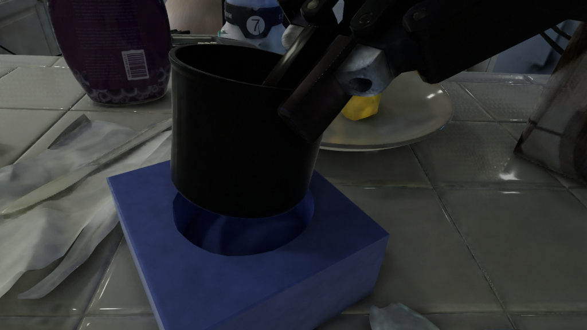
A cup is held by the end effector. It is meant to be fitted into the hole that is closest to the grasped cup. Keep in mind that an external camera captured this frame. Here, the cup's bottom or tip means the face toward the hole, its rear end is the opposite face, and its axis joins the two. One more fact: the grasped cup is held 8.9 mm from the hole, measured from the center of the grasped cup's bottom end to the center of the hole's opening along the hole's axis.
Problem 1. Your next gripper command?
Tilt the cup's rear end 10° left and 7° to the near side, pivoting on its bottom. Shift the cup 2.0 mm right and 5.1 mm to the near side. Then guide it straight in.
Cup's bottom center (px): [239, 182]
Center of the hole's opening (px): [244, 201]
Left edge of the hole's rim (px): [171, 205]
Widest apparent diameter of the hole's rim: 141 px
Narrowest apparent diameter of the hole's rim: 94 px
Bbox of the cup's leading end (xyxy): [172, 153, 302, 221]
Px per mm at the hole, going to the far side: 1.2
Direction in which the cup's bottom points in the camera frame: [-0.21, 0.88, 0.44]
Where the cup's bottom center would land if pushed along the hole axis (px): [239, 195]
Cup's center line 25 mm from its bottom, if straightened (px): [237, 141]
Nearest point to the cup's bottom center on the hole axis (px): [243, 188]
